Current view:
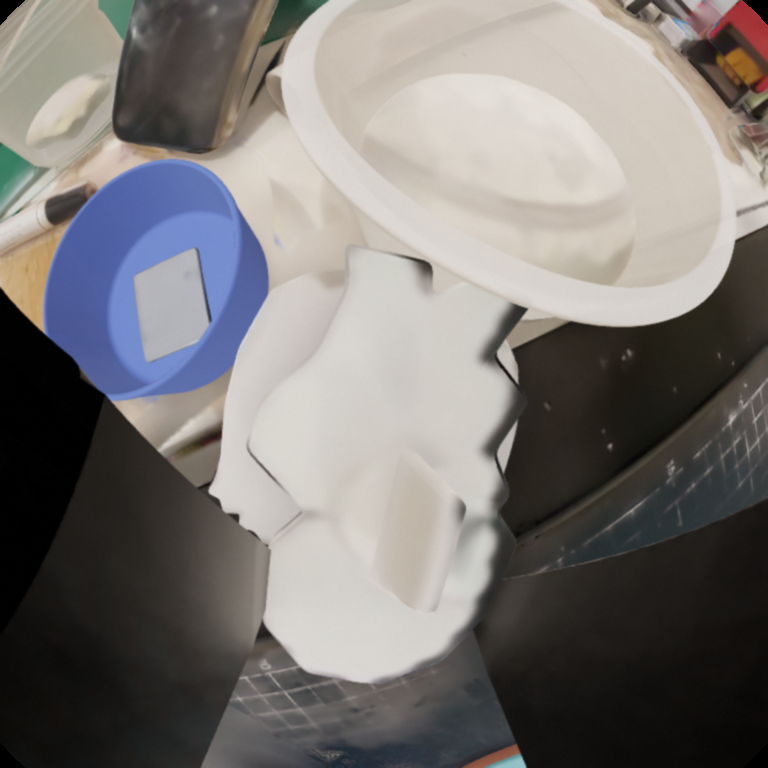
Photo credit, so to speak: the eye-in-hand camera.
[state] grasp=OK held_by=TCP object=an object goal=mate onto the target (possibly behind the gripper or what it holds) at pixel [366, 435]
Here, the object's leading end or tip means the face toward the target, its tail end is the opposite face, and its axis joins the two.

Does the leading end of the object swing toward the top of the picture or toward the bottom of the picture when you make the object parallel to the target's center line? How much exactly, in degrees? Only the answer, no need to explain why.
Down, 5 degrees

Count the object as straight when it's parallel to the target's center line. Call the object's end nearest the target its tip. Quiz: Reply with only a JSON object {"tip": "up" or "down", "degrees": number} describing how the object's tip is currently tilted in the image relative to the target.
{"tip": "up", "degrees": 5}

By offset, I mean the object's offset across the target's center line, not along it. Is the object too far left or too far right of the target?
right

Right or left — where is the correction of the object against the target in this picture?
Left

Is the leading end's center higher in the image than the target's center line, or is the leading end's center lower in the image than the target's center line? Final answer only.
Lower

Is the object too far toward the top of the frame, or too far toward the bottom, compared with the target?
Too far toward the bottom

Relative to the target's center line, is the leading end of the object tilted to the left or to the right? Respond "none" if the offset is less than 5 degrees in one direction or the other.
none
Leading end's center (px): [387, 503]
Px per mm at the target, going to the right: 4.0
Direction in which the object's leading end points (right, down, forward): [-0.04, -0.06, 1.00]

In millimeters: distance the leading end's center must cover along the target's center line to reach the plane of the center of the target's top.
Hard to tell when looking along the axis: roughly 22 to 33 mm. A look from the side would help.
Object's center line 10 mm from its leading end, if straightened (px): [389, 523]
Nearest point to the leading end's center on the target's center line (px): [360, 455]
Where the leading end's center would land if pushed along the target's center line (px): [383, 468]
